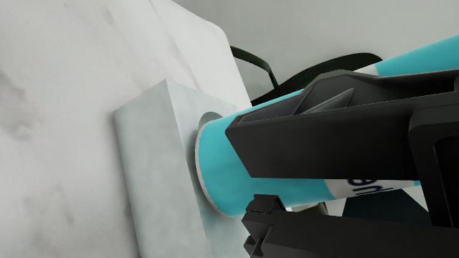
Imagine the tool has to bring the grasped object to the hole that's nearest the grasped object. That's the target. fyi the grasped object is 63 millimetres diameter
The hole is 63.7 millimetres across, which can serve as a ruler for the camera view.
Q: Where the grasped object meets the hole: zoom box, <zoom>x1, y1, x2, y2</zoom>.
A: <zoom>80, 18, 320, 258</zoom>
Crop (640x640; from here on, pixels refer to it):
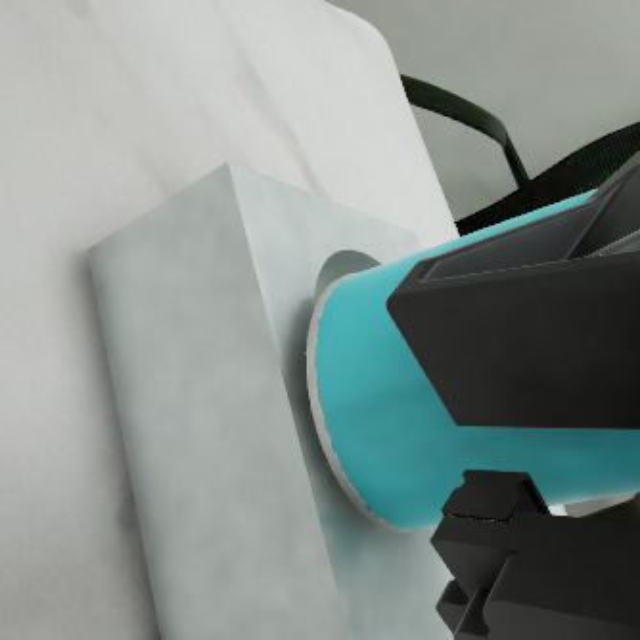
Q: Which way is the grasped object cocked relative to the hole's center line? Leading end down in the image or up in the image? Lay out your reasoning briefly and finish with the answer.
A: Leading end at x=385, y=399
10 mm back along its center line: x=421, y=389
If it were straight, that would be at x=420, y=385
The difference has a component of 4.5 px down in the image
At about 4.24 px/mm, that's 4.5 / 4.24 = 1.1 mm
Its back end leans asin(1.1 / 10) = 6° that way, so its leading end points up in the image
=> Up
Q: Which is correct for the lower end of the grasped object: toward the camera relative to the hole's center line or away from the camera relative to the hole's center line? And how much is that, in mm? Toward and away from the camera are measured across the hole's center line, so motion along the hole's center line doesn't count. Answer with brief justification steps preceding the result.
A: Leading end at x=385, y=399, hole at x=390, y=358
Gap along the axis ≈ 3.8 mm
Pushed straight in, it lands at x=373, y=404
Its miss has a component of 33.5 px toward the camera
Scale that way ≈ 1.88 px/mm
Offset = 33.5 / 1.88 = 17.8 mm
=> Toward, 17.8 mm
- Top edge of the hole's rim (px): x=346, y=249
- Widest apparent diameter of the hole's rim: 241 px
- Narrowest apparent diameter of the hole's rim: 112 px
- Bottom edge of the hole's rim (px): x=436, y=471
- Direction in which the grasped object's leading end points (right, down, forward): [-0.85, 0.28, 0.45]
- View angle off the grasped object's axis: 60°
